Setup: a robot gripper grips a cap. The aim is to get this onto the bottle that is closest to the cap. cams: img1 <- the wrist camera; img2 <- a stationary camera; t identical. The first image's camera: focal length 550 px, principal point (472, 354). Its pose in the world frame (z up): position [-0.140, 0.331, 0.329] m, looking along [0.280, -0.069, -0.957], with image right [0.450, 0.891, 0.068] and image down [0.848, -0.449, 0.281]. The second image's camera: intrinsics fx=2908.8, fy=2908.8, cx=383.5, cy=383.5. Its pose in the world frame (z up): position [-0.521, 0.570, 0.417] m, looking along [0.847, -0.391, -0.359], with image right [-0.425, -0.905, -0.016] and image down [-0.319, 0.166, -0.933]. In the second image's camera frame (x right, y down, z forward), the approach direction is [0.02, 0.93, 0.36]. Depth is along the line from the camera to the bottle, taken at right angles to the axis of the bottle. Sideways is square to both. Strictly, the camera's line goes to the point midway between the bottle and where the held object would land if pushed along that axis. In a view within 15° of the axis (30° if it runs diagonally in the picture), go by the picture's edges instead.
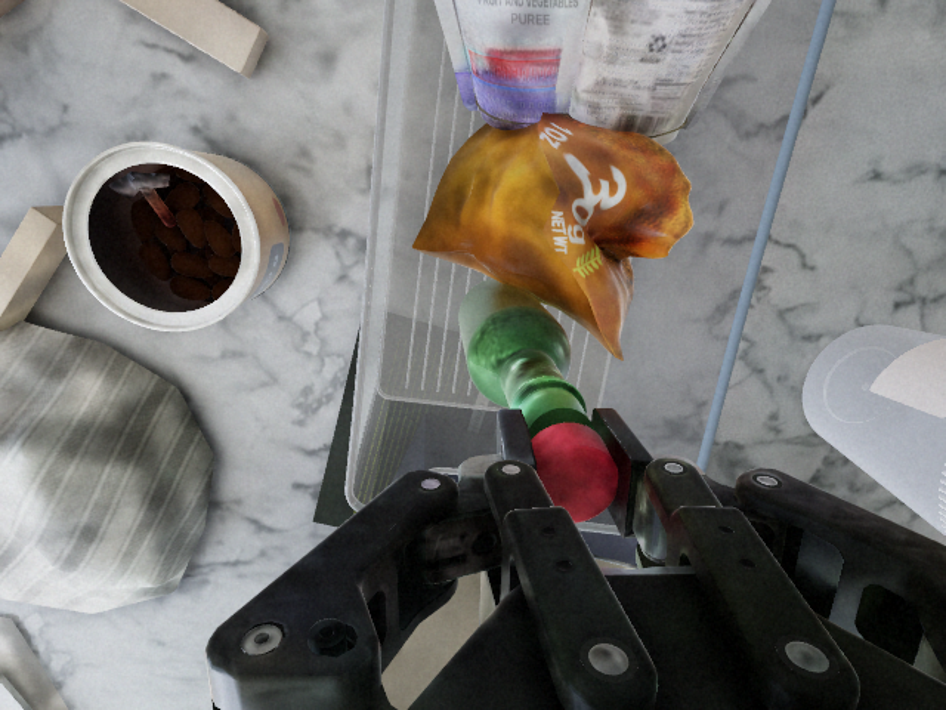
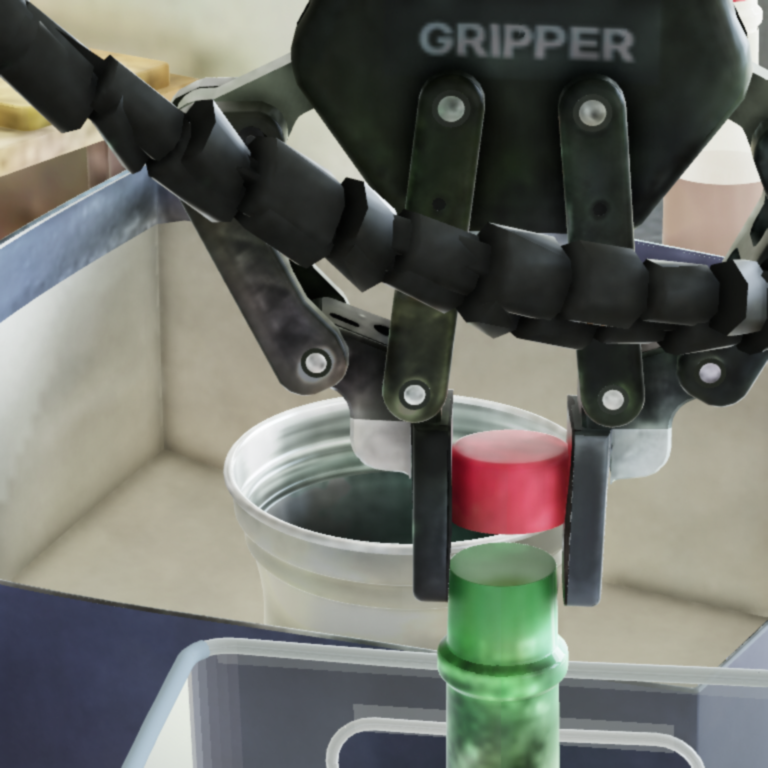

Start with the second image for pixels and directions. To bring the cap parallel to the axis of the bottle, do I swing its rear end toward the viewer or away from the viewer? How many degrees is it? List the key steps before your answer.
Leading end at (508, 514)
10 mm back along its center line: (508, 465)
If it were straight, that would be at (508, 467)
The difference has a component of 1.5 px away from the viewer
At about 1.99 px/mm, that's 1.5 / 1.99 = 0.8 mm
Its rear end leans asin(0.8 / 10) = 5° that way, so its leading end points toward the viewer
Answer: Toward, 5°
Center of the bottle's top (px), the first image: (560, 440)
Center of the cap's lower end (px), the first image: (564, 459)
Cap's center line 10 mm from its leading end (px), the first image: (572, 479)
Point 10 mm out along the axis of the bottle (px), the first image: (568, 455)
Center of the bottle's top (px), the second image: (502, 563)
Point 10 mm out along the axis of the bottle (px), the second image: (502, 516)
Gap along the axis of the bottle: 10.0 mm
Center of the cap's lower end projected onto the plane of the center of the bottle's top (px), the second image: (508, 561)
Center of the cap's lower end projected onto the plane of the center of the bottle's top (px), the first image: (556, 444)
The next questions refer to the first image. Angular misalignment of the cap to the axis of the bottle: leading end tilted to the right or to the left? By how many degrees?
Right, 2°
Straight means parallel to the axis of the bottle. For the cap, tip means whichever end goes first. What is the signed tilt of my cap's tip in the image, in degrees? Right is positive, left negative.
2°
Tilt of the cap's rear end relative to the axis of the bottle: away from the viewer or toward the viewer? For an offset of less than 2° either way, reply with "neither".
Away
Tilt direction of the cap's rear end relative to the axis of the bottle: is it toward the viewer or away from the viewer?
Away
